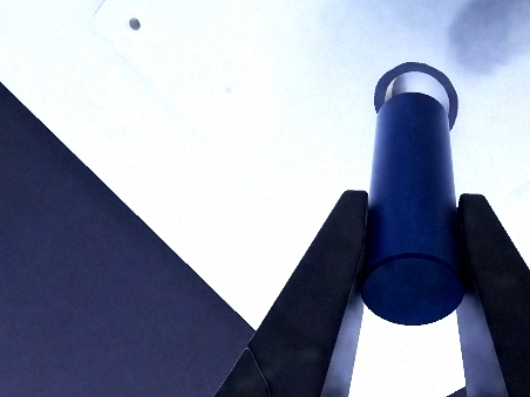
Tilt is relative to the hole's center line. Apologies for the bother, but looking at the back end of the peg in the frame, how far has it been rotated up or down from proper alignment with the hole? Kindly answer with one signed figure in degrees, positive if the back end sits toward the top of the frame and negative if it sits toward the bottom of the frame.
-12°
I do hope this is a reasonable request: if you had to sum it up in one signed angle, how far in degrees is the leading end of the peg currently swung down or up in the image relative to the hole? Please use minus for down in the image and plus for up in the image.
+12°
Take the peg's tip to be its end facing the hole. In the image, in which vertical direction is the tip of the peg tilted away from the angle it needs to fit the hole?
Up
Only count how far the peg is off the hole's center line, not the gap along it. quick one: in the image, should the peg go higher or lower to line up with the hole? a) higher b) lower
b
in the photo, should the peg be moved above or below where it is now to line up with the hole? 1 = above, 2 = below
2
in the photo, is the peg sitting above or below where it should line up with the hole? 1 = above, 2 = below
1
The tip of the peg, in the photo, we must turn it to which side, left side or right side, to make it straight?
right
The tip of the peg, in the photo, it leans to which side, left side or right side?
left
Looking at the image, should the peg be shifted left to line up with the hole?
Yes
